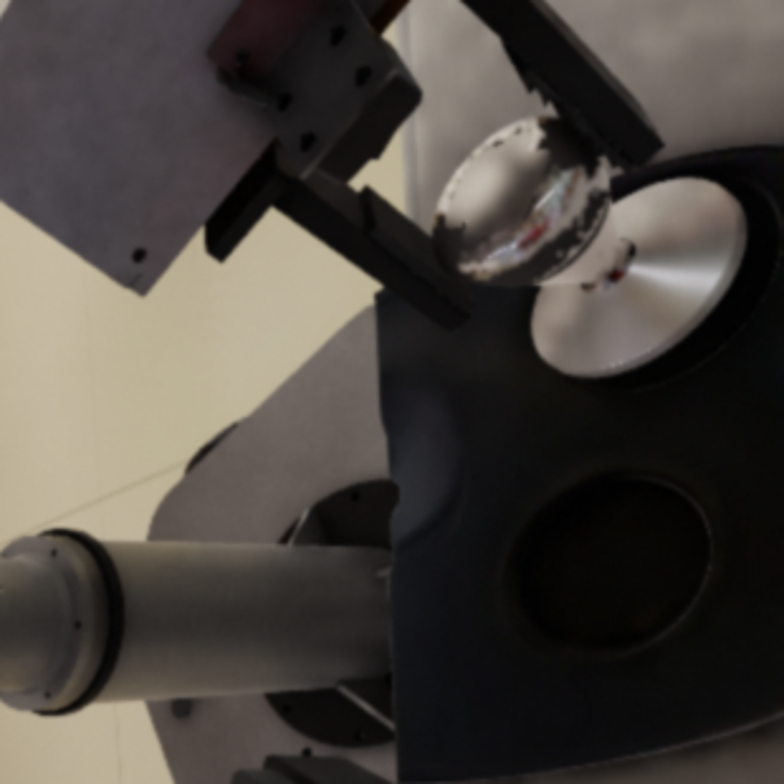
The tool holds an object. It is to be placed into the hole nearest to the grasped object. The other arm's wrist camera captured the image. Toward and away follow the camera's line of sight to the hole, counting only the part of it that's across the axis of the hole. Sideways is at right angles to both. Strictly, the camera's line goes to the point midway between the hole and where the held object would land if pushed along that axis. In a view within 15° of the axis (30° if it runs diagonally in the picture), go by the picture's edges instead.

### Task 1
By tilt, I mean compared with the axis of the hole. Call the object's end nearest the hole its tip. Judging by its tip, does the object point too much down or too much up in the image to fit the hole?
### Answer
down
